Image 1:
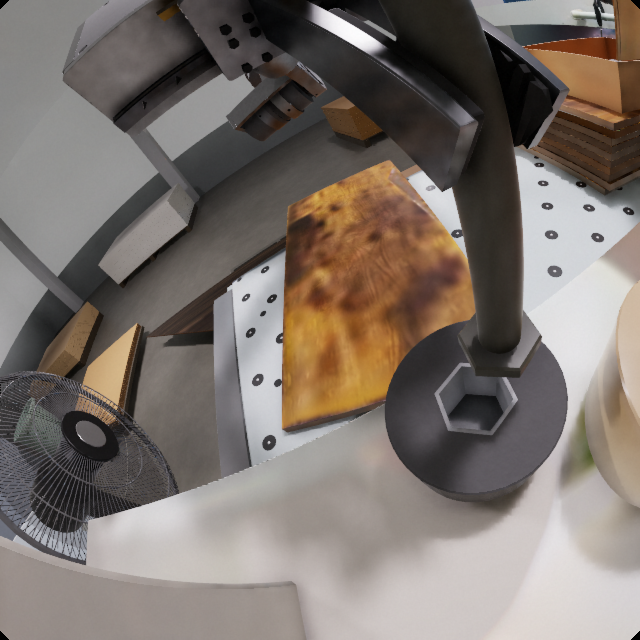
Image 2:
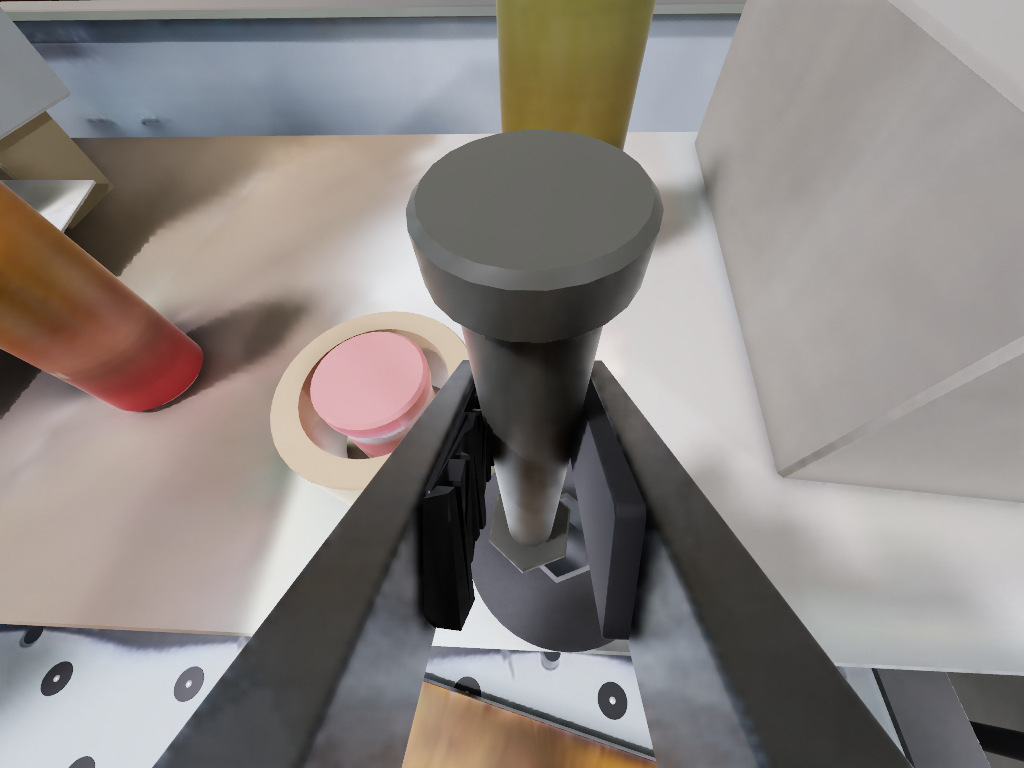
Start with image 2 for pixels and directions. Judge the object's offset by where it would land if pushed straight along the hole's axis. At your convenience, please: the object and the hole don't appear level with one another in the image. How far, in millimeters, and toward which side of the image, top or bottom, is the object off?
Toward the bottom, 2.1 mm
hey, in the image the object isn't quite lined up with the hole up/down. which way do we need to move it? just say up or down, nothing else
up
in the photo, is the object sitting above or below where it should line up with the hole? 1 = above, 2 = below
2
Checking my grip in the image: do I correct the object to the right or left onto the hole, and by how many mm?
Right, 15.0 mm
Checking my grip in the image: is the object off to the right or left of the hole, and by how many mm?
Left, 15.0 mm
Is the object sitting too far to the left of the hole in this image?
Yes
